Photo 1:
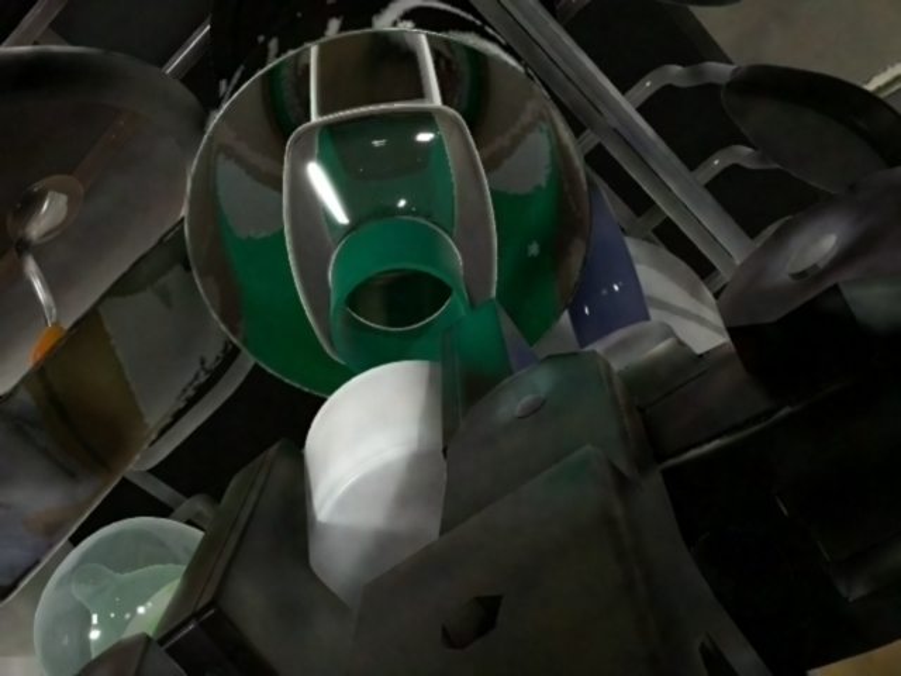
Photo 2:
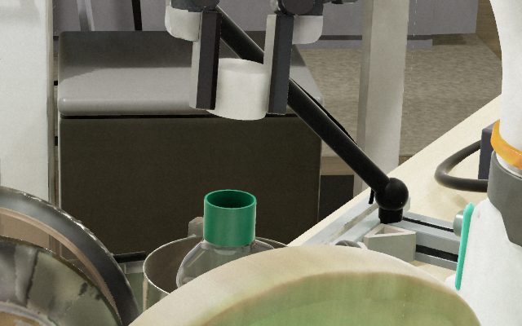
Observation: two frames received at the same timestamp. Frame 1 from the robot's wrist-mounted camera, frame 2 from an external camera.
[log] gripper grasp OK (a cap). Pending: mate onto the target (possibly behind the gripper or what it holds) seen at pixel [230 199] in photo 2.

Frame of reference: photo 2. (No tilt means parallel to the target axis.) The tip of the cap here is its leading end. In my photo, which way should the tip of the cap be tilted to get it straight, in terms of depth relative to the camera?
Away from the camera
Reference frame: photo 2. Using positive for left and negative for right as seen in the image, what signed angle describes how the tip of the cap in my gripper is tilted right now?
6°
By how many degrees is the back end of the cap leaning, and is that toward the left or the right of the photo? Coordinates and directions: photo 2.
6°, toward the right.
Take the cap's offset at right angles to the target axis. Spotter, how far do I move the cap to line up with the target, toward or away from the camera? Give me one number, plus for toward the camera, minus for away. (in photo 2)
+3.0 mm
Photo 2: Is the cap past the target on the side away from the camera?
Yes
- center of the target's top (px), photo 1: (401, 327)
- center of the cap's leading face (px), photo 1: (410, 455)
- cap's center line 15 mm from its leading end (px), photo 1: (428, 533)
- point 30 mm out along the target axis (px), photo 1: (413, 452)
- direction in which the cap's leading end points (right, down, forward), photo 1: [-0.15, -0.40, 0.91]
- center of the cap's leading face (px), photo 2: (235, 111)
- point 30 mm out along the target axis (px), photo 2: (232, 125)
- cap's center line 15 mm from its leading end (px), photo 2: (240, 73)
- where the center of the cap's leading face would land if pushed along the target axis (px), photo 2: (232, 196)
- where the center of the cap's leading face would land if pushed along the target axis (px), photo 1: (397, 308)
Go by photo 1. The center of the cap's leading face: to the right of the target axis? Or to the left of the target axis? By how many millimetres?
left, 0.4 mm
